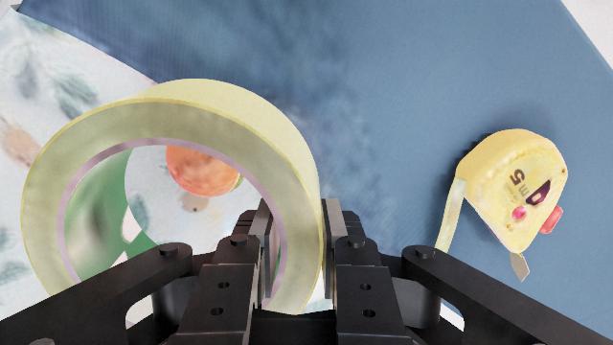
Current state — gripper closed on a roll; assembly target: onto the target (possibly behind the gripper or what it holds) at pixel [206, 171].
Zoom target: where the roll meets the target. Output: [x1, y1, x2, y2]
[70, 5, 410, 345]
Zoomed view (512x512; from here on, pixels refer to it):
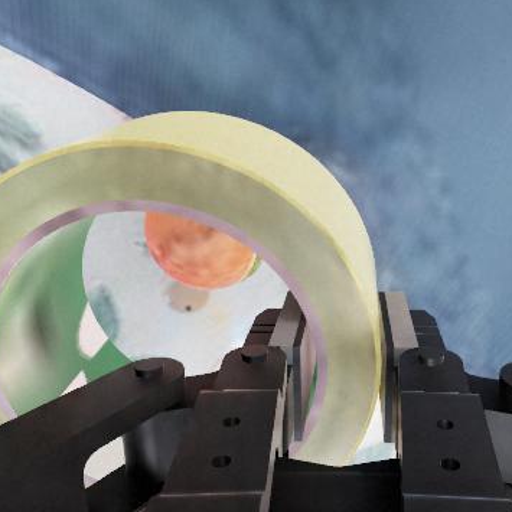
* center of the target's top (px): (206, 251)
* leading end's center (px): (205, 284)
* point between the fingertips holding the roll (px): (345, 336)
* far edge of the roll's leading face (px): (183, 423)
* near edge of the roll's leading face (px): (232, 115)
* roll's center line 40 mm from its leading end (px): (165, 350)
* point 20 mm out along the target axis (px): (202, 275)
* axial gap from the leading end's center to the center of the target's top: 32.4 mm
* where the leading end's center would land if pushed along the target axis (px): (211, 244)
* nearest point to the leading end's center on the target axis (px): (199, 292)
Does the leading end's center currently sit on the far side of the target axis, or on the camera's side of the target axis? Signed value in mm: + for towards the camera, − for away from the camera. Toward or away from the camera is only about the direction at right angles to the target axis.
2.8
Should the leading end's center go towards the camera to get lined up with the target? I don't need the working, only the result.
no
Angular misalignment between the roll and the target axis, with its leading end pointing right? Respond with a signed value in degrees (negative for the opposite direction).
10
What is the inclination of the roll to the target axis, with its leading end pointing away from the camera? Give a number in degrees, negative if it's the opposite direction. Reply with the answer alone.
1
